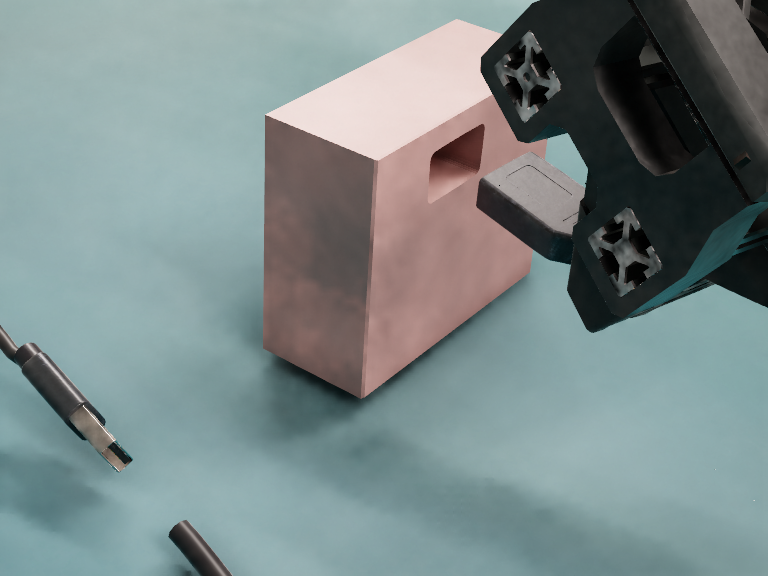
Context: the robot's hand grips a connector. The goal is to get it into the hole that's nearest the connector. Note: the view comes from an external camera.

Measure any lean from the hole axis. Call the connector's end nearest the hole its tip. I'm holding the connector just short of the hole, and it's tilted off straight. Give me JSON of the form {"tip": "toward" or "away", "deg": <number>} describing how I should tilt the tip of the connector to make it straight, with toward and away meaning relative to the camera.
{"tip": "toward", "deg": 4}
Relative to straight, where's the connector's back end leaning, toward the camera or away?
It's leaning toward the camera.
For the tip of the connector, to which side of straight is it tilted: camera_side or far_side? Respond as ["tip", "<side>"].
["tip", "far_side"]
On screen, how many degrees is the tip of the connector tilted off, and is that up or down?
12°, up
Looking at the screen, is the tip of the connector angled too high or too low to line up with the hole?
Too high
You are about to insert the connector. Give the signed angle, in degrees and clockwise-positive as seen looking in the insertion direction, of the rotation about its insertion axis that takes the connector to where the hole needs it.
+7°
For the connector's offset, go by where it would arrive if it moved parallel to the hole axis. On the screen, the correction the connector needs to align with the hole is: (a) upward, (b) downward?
(b) downward
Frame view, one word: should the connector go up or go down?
down
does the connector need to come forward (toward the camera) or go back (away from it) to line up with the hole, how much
back, 3 mm
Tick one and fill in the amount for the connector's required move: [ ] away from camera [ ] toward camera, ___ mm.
Away from camera, 3 mm
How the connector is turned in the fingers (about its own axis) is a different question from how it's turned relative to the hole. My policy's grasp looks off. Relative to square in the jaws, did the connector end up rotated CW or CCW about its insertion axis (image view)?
CCW
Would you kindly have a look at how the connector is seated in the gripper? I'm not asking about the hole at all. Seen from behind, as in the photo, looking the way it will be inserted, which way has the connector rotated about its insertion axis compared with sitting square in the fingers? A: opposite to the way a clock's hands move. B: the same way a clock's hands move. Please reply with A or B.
A
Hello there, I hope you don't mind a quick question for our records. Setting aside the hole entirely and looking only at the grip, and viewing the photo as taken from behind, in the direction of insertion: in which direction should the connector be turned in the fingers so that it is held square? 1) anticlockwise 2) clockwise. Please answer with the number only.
2
